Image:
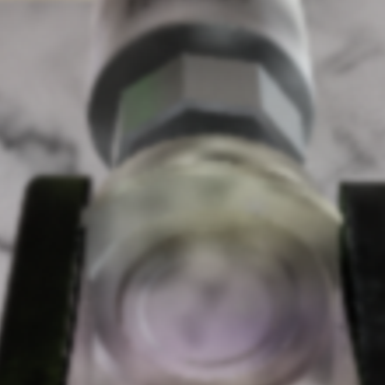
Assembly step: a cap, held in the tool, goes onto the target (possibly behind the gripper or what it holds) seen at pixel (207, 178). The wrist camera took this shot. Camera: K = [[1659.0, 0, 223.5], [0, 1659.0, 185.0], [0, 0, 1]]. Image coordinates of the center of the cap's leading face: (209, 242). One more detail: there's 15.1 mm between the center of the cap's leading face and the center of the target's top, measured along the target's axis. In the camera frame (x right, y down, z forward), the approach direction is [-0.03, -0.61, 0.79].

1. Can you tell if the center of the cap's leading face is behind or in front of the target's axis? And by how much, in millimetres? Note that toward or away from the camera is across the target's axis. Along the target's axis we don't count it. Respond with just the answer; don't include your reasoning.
In front, 2.6 mm

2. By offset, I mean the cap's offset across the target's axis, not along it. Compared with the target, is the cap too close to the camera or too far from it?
Too close

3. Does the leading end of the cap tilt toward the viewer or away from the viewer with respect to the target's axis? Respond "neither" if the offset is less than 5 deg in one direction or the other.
neither
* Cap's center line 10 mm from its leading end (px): (209, 297)
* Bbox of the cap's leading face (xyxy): [80, 132, 337, 342]
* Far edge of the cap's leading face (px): (213, 342)
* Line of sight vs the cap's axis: 36 deg
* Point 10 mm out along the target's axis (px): (209, 231)
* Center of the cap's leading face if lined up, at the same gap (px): (211, 260)
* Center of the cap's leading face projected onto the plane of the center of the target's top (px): (205, 161)
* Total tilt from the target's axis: 4 deg
